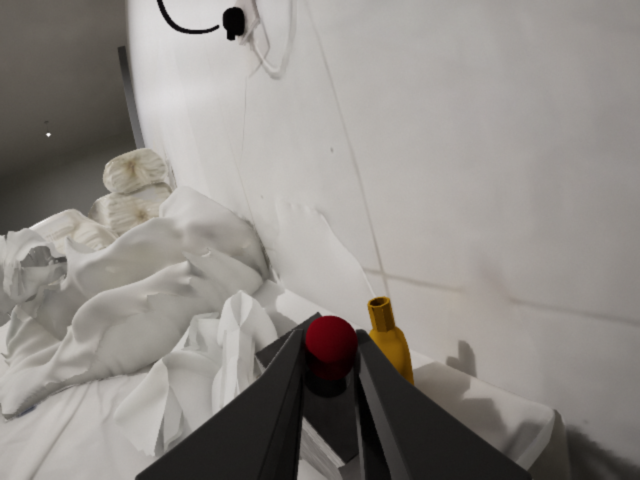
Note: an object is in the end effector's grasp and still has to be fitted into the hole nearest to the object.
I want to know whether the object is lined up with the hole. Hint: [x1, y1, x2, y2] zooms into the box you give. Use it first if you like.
[260, 300, 390, 430]
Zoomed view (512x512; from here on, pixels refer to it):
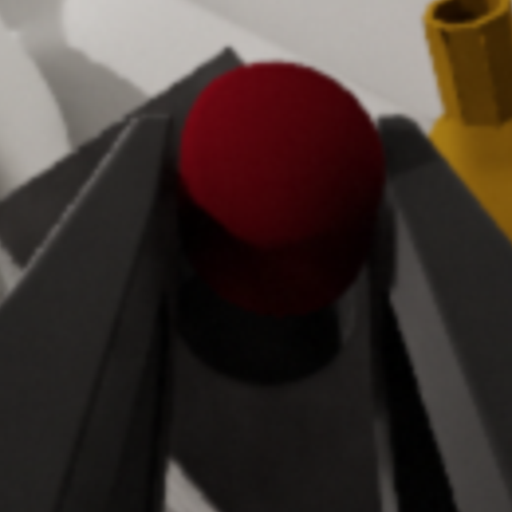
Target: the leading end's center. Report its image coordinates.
[273, 222]
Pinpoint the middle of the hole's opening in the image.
[259, 297]
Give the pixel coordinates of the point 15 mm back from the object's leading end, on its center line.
[293, 181]
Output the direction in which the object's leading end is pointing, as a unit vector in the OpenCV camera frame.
[-0.08, 0.55, 0.83]
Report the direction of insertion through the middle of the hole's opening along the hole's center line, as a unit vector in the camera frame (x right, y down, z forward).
[-0.03, 0.67, 0.75]
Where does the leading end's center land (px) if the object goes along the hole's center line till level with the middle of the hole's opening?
[263, 285]
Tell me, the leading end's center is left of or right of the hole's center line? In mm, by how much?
right, 0.3 mm
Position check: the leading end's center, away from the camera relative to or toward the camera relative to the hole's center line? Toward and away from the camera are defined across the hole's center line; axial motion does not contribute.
away
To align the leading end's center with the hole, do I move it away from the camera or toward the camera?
toward
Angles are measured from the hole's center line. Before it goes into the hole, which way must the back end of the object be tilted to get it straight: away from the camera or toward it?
The back end must be tilted 8° away from the camera.
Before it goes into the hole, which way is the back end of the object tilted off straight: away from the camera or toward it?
The back end is tilted 8° toward the camera.
